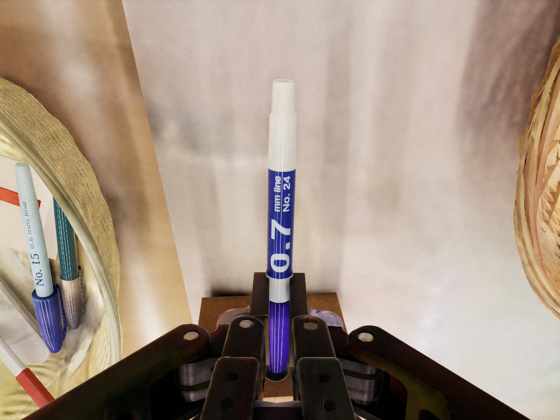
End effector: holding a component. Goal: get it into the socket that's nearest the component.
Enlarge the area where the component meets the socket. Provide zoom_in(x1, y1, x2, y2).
zoom_in(220, 300, 330, 410)
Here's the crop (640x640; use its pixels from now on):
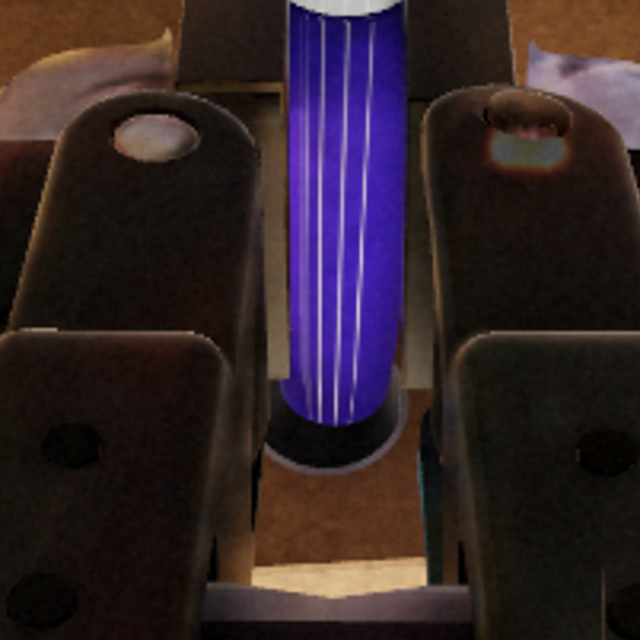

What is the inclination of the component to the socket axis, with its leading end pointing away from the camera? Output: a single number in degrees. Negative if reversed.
-6

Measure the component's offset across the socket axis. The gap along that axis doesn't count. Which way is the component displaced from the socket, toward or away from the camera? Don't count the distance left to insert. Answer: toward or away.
away

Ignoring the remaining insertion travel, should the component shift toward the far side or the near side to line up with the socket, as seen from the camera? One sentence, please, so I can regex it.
It should shift toward the near side.

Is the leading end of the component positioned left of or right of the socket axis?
right

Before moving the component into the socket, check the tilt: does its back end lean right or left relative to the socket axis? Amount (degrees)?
1° right

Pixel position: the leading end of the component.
[334, 381]

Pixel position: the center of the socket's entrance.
[325, 400]

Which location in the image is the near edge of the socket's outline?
[324, 468]

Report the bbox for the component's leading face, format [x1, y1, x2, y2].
[278, 337, 391, 426]

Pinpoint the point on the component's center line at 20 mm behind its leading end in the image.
[338, 202]

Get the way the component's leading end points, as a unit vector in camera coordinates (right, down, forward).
[-0.02, 0.91, 0.42]

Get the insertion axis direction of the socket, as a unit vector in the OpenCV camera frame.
[-0.01, 0.86, 0.51]

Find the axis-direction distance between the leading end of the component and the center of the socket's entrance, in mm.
1.5

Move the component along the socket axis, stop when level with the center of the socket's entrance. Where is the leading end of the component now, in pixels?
[334, 392]
